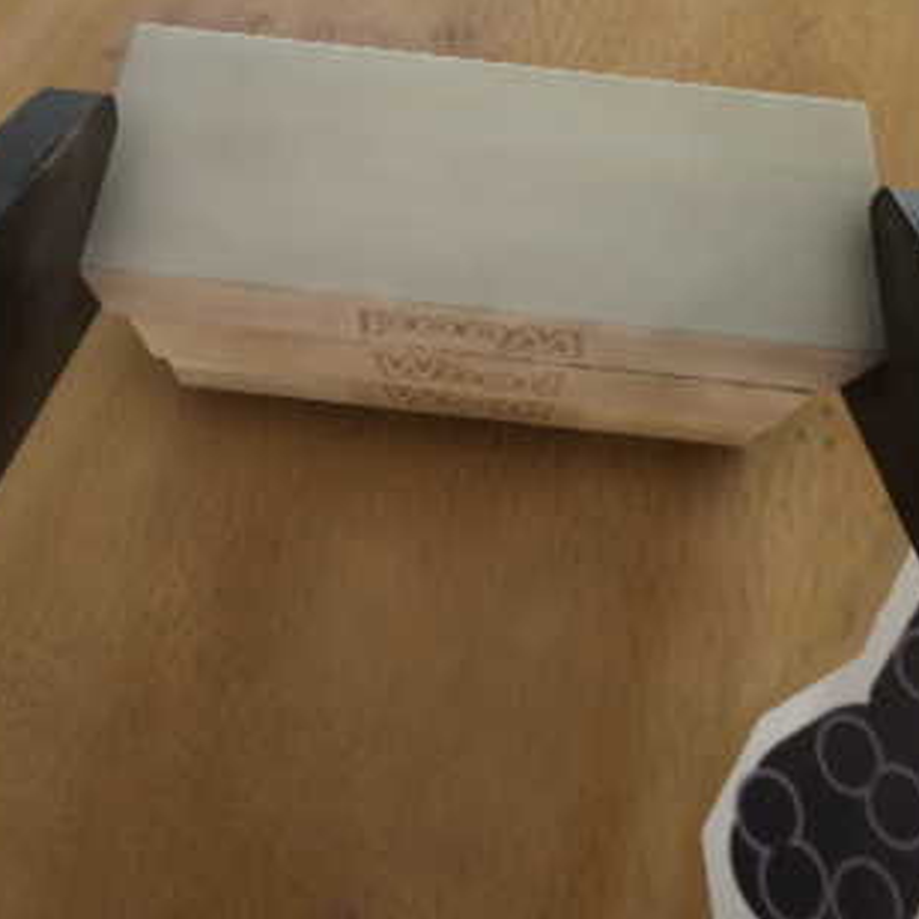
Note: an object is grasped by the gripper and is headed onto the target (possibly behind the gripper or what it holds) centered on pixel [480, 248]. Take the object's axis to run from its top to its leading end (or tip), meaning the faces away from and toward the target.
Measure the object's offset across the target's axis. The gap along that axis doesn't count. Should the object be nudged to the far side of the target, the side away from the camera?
Yes
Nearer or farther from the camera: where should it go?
farther
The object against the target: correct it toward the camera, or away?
away
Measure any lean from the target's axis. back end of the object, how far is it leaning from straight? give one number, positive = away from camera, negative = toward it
-3.7°
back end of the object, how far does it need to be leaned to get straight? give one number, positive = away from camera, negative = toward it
+3.7°
